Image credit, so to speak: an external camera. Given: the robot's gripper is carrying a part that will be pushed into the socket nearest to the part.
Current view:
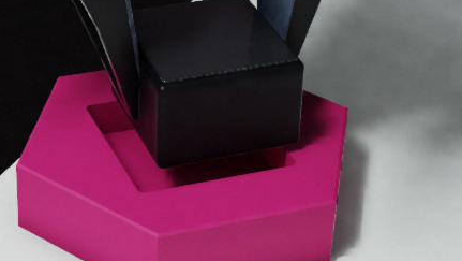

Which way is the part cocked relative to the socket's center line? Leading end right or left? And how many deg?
1° right

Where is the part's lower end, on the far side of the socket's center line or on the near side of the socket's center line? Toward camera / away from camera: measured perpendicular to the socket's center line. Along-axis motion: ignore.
Far side

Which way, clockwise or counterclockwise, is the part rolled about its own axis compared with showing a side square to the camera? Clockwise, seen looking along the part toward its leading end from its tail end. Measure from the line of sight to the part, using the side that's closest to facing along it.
Counterclockwise

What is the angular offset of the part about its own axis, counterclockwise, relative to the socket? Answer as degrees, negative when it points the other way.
-1

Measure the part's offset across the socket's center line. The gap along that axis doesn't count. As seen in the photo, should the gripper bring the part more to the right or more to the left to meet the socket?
It should bring it more to the left.

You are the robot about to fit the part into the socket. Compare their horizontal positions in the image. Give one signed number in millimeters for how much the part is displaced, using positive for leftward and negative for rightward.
-4.4 mm
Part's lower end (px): (202, 118)
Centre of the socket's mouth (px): (188, 134)
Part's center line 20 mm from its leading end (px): (204, 65)
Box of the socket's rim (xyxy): [84, 82, 298, 193]
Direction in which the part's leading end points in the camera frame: [-0.01, 0.82, 0.58]
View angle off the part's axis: 58°
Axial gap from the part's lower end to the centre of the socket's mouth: 2.0 mm
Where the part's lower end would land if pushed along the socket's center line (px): (202, 123)
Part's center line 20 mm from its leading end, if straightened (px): (205, 64)
